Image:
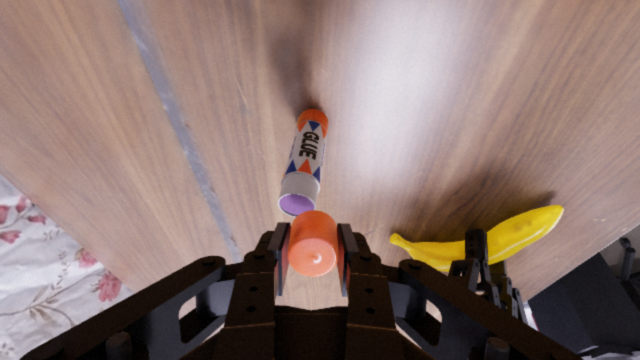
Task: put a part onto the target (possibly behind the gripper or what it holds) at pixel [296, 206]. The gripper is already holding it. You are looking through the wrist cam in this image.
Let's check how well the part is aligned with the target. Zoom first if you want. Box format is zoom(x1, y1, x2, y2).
zoom(250, 150, 390, 290)
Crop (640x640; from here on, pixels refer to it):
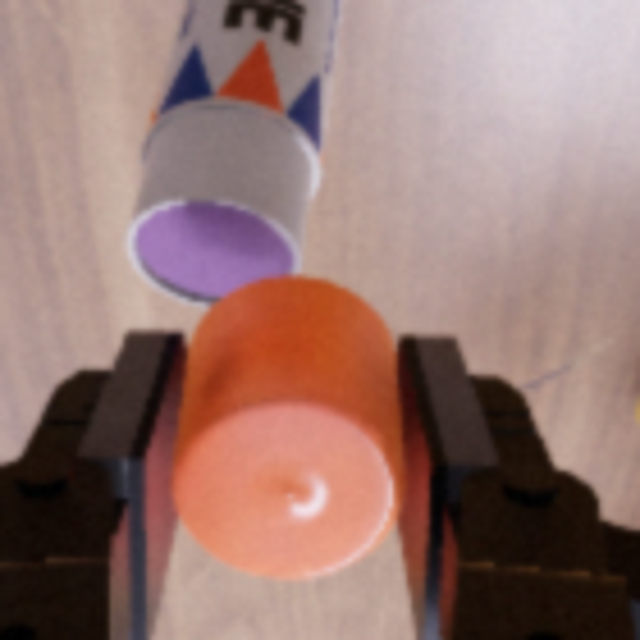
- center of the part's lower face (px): (292, 366)
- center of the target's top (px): (213, 256)
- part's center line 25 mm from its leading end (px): (287, 494)
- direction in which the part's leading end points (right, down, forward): [0.00, -0.41, 0.91]
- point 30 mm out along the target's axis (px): (175, 444)
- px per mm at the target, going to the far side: 4.4
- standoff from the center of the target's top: 18.1 mm
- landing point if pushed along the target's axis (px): (307, 256)
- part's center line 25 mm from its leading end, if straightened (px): (268, 547)
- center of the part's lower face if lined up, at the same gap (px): (191, 364)
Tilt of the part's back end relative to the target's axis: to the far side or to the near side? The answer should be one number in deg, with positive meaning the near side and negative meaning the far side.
22.2
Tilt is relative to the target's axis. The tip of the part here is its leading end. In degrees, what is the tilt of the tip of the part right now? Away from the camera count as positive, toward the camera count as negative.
+22.2°
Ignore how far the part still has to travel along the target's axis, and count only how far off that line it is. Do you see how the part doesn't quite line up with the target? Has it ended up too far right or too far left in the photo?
It's ended up too far right.
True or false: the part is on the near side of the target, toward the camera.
True
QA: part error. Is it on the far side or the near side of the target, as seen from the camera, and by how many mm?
Near side, 3.4 mm
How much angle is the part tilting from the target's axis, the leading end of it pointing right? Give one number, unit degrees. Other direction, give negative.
-2.2
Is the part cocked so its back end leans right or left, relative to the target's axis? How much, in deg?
right, 2.2 degrees
